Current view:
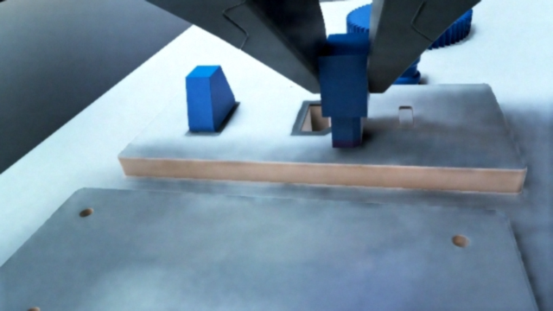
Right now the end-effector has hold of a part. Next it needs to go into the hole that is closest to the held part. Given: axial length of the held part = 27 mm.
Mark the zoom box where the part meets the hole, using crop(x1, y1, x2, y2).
crop(220, 0, 450, 230)
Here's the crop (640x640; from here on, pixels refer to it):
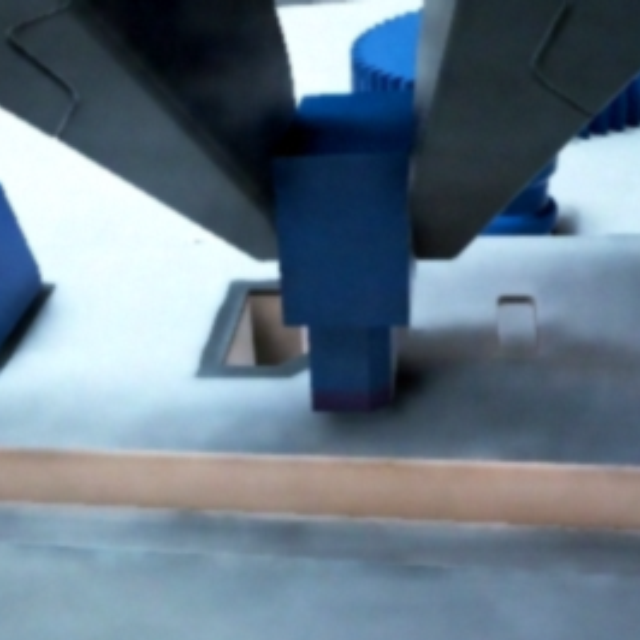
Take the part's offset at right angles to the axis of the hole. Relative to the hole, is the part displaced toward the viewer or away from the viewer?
Toward the viewer
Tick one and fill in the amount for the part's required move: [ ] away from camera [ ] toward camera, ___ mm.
Away from camera, 14 mm
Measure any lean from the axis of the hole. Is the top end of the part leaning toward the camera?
No
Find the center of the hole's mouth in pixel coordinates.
(276, 325)
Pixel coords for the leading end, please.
(358, 373)
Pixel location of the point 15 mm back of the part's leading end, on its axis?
(354, 238)
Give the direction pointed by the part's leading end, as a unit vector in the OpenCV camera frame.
[0.12, 0.86, 0.50]
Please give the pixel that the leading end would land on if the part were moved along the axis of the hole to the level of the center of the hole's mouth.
(358, 384)
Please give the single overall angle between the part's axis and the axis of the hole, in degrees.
4 deg
